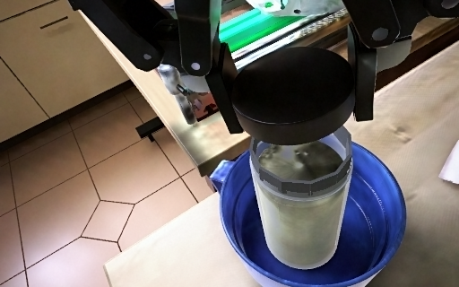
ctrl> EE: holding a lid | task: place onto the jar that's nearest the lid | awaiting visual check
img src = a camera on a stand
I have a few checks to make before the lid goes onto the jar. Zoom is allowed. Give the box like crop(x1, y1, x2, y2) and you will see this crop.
crop(180, 40, 380, 240)
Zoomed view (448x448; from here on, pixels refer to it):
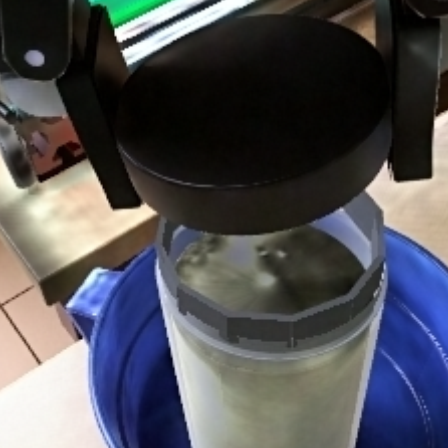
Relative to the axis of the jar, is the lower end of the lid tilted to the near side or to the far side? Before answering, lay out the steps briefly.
If it were straight, the lid would be seen about 49° from end-on
It's seen about 48° from end-on
Its tail end leans 49 - 48 = 1° to the near side, so its lower end points to the far side
Final answer: Far side
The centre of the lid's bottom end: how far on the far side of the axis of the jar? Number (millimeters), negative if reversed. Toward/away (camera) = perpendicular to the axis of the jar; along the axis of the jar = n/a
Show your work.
Lower end at [252, 140], jar at [267, 228]
Gap along the axis ≈ 13.3 mm
Pushed straight on, it lands at [253, 186]
Its miss has a component of 41.2 px to the far side
Scale that way ≈ 3.46 px/mm
Offset = 41.2 / 3.46 = 11.9 mm
Final answer: 11.9
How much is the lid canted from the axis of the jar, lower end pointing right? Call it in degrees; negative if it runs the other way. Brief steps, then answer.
Lower end at [252, 140]
10 mm back along its center line: [245, 102]
If it were straight, that would be at [252, 101]
The difference has a component of 6.9 px left
At about 5.32 px/mm, that's 6.9 / 5.32 = 1.3 mm
Its tail end leans asin(1.3 / 10) = 7° that way, so its lower end points right
Final answer: 7
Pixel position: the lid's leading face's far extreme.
[252, 60]
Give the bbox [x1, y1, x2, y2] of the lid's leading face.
[129, 60, 392, 239]
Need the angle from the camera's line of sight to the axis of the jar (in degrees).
42
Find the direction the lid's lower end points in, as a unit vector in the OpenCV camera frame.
[0.29, 0.63, 0.72]
